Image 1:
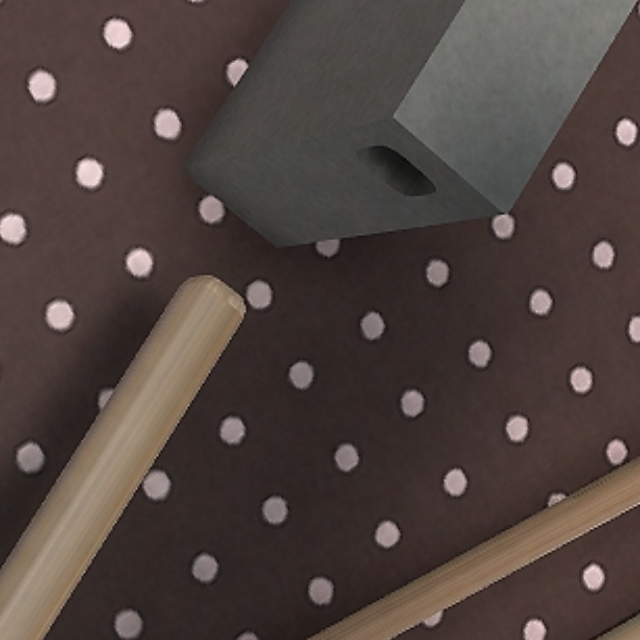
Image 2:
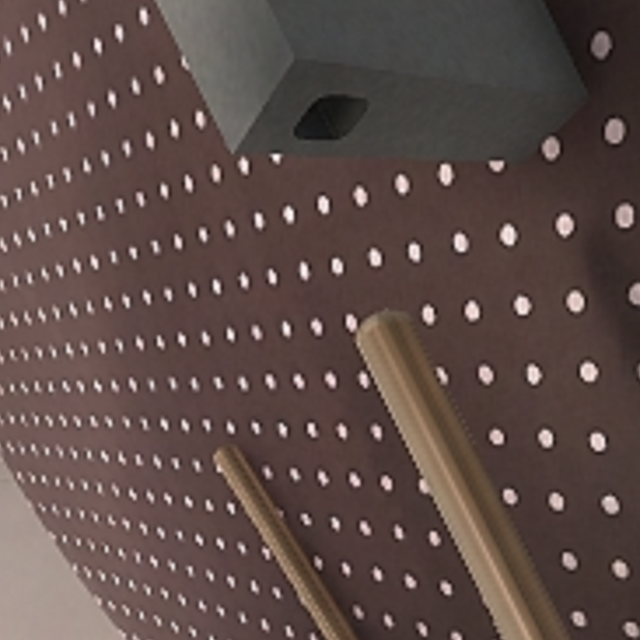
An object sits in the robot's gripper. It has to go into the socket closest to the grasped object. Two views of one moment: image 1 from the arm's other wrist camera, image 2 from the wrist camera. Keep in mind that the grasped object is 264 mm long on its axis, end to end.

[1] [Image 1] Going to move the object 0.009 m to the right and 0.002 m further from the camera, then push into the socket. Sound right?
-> Yes. It's already straight, so go ahead.
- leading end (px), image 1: (221, 286)
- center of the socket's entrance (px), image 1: (396, 171)
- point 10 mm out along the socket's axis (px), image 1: (348, 247)
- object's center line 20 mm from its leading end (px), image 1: (119, 448)
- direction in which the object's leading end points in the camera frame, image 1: [0.51, -0.84, 0.20]
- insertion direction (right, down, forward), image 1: [0.52, -0.83, 0.20]
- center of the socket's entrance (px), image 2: (331, 118)
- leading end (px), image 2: (377, 318)
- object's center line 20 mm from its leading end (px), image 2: (446, 457)
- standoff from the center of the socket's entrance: 0.022 m
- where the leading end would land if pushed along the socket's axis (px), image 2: (302, 165)
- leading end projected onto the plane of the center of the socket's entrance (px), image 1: (328, 117)
